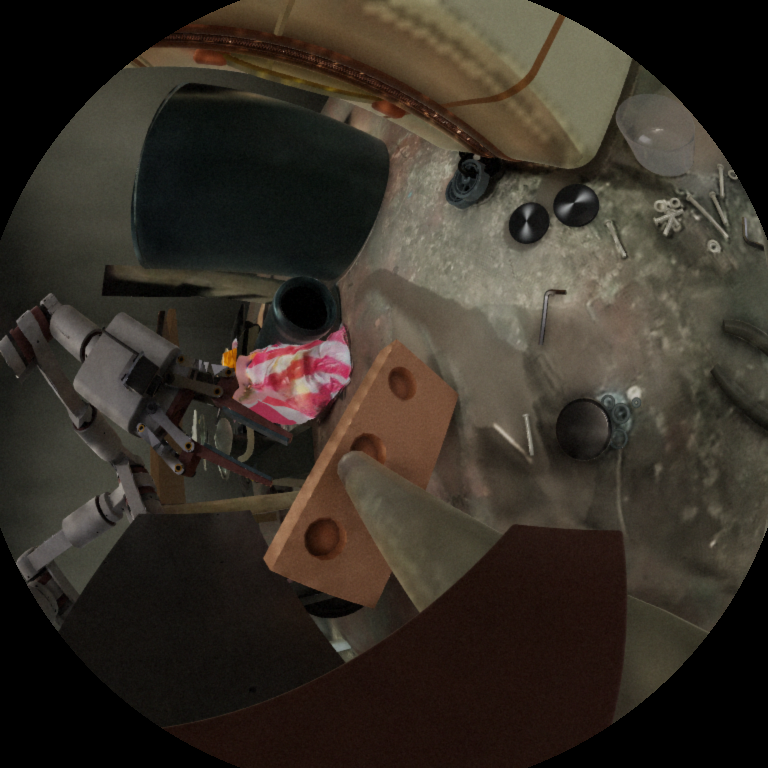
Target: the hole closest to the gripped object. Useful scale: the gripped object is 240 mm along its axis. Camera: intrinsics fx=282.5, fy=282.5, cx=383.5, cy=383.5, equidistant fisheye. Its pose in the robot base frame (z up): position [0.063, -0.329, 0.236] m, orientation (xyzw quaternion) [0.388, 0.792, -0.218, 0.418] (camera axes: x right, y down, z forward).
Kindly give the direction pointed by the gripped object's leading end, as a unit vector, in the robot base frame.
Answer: [0.62, -0.72, -0.31]
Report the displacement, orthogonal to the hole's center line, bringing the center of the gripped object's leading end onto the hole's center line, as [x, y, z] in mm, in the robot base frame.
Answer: [-5.8, -8.0, -17.9]
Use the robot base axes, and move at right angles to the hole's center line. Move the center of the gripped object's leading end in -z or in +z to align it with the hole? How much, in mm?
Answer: -z, 17.9 mm
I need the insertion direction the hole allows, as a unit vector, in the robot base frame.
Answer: [0.81, -0.59, 0.00]
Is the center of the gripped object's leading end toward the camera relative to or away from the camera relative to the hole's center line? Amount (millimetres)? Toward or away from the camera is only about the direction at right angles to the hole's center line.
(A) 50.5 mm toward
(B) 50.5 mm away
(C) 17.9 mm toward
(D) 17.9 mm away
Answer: C
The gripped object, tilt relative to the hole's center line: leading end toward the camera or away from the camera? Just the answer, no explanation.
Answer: away
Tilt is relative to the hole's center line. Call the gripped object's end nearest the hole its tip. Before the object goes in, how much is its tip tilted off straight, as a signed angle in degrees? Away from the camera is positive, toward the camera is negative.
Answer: +18°
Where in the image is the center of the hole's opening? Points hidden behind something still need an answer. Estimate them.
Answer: (368, 453)
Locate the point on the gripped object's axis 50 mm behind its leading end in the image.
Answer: (370, 487)
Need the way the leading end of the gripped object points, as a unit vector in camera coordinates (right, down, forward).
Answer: [-0.27, 0.06, 0.96]
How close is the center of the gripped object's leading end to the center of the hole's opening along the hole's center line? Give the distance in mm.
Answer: 8.4 mm
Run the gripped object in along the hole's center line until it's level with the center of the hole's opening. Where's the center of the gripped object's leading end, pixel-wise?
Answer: (350, 468)
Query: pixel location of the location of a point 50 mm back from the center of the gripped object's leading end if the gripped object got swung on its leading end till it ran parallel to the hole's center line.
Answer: (393, 464)
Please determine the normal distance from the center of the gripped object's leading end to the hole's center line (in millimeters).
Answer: 20.5 mm
